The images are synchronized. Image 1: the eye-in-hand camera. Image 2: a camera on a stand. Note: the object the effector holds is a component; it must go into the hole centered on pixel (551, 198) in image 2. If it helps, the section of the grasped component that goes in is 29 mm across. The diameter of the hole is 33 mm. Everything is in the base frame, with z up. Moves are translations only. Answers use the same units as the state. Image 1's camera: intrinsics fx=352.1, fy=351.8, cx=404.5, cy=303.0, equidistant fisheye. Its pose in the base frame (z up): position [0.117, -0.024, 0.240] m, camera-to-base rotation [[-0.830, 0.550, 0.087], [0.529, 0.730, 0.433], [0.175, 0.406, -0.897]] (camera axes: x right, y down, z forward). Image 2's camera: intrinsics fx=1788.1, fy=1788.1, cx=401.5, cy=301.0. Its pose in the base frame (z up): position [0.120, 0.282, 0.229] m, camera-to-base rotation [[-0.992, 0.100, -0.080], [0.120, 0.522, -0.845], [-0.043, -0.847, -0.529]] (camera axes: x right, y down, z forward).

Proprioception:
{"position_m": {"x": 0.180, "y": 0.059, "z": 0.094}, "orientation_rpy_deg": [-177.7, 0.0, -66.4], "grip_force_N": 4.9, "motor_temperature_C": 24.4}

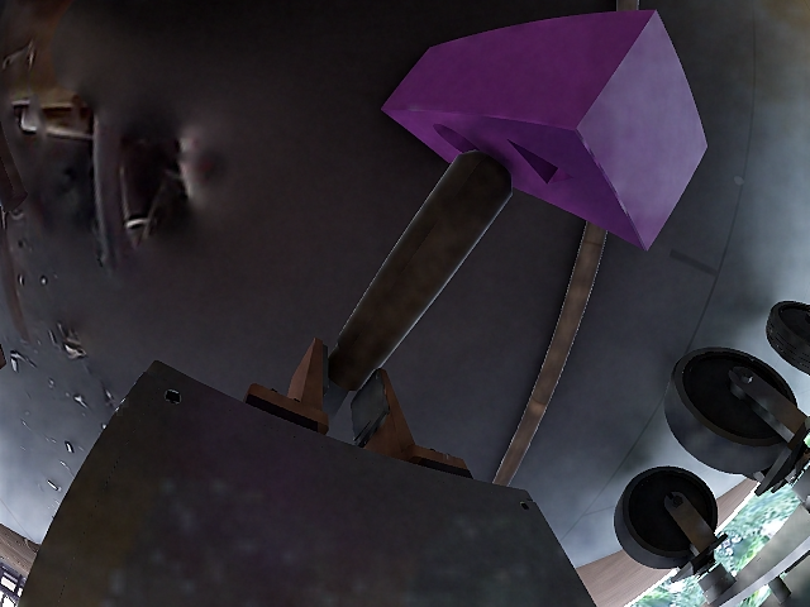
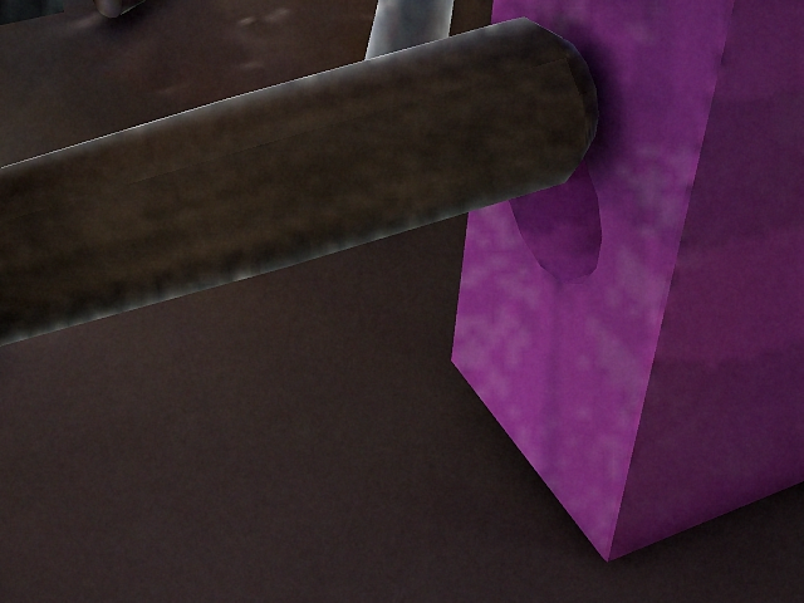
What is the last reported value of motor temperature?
24.4 C

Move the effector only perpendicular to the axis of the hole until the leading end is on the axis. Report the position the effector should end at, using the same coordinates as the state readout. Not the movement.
{"x": 0.184, "y": 0.050, "z": 0.068}

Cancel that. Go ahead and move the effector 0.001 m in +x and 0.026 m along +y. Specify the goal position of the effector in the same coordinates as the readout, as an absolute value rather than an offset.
{"x": 0.181, "y": 0.085, "z": 0.094}
